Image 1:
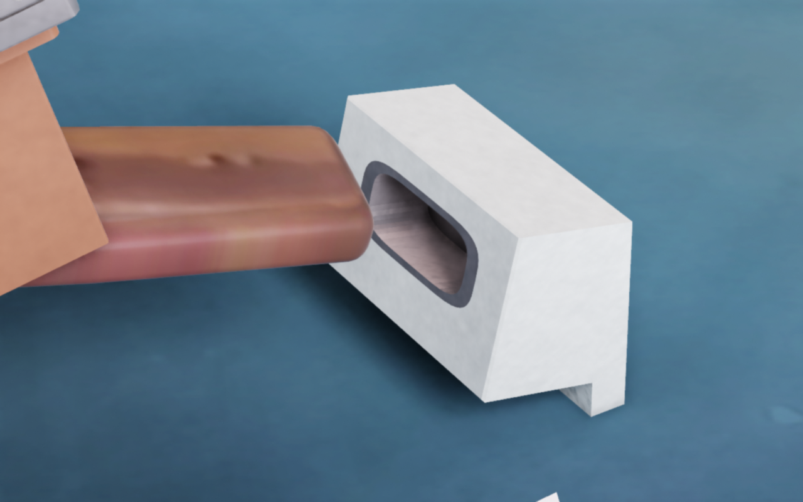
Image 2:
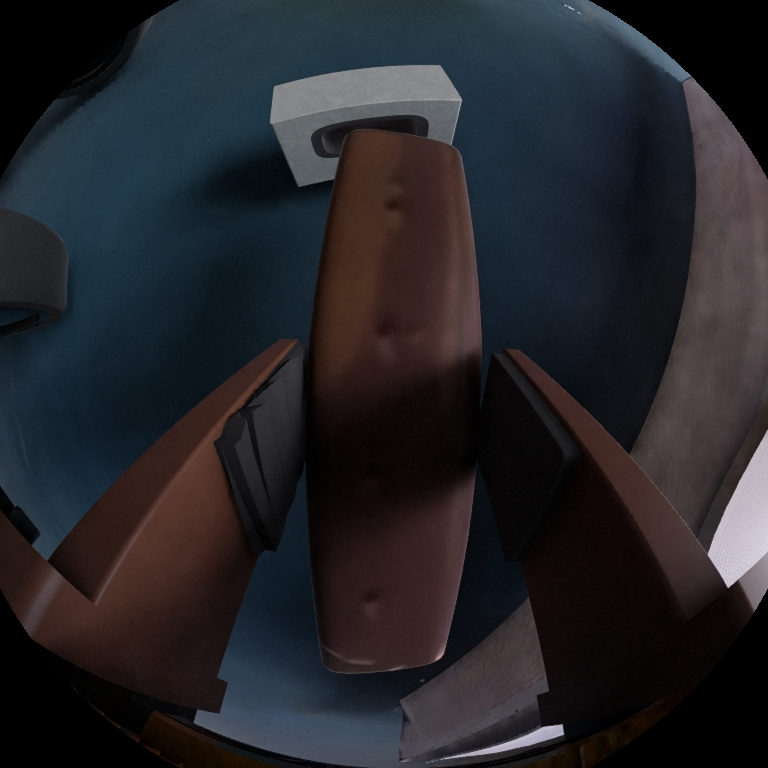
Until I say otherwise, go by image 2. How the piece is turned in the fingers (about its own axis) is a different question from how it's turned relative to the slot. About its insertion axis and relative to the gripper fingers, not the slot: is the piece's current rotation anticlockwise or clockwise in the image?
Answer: clockwise

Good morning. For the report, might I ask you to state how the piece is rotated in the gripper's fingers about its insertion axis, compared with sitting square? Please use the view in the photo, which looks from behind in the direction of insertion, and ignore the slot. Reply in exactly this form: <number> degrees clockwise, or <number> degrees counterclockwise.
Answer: 12 degrees clockwise

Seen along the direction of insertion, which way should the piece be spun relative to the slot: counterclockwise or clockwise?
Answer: It should be spun counterclockwise.

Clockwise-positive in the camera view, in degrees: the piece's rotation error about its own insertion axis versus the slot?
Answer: 11°

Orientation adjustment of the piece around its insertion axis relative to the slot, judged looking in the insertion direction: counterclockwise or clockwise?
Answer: counterclockwise

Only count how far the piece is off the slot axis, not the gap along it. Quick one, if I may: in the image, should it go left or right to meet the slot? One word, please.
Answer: left

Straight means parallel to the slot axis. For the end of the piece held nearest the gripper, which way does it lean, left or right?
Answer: left

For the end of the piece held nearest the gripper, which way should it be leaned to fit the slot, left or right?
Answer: right

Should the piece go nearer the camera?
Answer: No

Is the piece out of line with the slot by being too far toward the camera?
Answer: Yes

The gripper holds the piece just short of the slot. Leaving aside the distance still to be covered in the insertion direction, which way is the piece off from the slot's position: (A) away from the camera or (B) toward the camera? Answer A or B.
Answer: B
